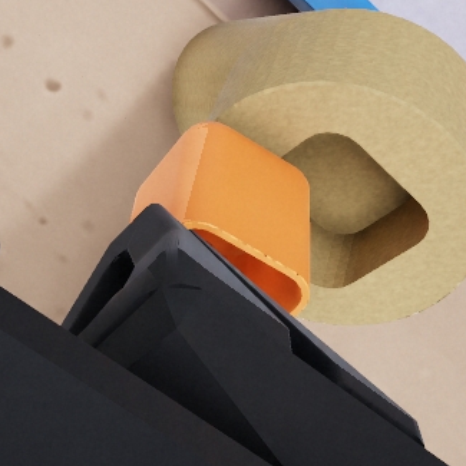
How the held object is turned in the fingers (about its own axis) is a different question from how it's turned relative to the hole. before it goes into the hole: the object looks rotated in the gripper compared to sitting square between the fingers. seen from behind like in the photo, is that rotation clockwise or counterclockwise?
counterclockwise
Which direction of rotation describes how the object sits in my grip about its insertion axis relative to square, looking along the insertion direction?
Counterclockwise
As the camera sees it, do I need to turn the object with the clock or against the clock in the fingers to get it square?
with
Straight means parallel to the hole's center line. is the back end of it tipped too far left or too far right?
right
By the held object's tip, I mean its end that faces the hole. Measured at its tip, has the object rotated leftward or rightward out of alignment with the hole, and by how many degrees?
Leftward, 9°
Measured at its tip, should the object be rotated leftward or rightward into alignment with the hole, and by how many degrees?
Rightward, 9°
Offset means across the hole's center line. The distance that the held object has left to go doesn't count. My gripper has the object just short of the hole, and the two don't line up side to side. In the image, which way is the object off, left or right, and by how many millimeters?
Left, 24 mm
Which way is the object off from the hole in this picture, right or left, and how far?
Left, 24 mm
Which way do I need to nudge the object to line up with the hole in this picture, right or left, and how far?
Right, 24 mm
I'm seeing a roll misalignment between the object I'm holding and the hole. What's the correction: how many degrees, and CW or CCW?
9° CW
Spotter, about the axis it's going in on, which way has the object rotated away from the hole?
Counterclockwise
